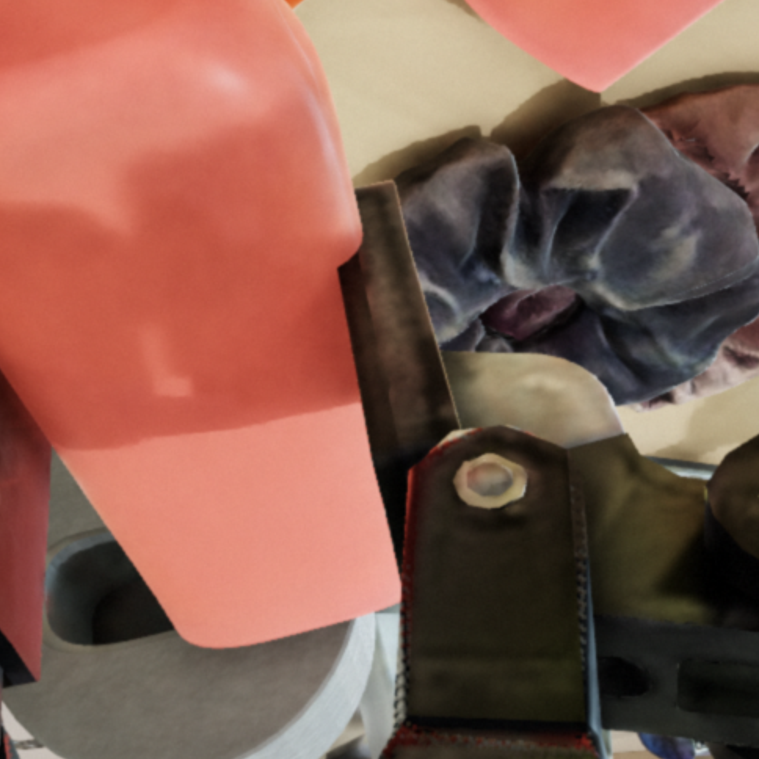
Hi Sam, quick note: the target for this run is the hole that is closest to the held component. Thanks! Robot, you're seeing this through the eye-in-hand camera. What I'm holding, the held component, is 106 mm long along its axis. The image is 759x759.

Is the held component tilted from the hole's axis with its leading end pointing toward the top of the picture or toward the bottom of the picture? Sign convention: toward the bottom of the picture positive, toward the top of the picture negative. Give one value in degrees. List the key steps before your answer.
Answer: Leading end at [302, 571]
50 mm back along its center line: [228, 407]
If it were straight, that would be at [247, 439]
The difference has a component of 34.8 px toward the top of the picture
At about 8.01 px/mm, that's 34.8 / 8.01 = 4.3 mm
Its back end leans asin(4.3 / 50) = 5° that way, so its leading end points toward the bottom of the picture
Answer: 5
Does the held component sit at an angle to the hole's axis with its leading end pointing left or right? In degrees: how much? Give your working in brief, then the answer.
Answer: Leading end at [302, 571]
50 mm back along its center line: [228, 407]
If it were straight, that would be at [247, 439]
The difference has a component of 18.8 px left
At about 8.7 px/mm, that's 18.8 / 8.7 = 2.2 mm
Its back end leans asin(2.2 / 50) = 3° that way, so its leading end points right
Answer: right, 3°
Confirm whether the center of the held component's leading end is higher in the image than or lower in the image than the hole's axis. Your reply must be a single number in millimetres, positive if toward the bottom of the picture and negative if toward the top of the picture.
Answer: 7.1
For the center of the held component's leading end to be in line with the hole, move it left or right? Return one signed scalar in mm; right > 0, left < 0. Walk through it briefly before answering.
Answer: Leading end at [302, 571], hole at [162, 575]
Gap along the axis ≈ 20.4 mm
Pushed straight in, it lands at [317, 607]
Its miss has a component of 155.6 px right
Scale that way ≈ 5.78 px/mm
Offset = 155.6 / 5.78 = 26.9 mm
Answer: -26.9
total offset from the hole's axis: 27.8 mm
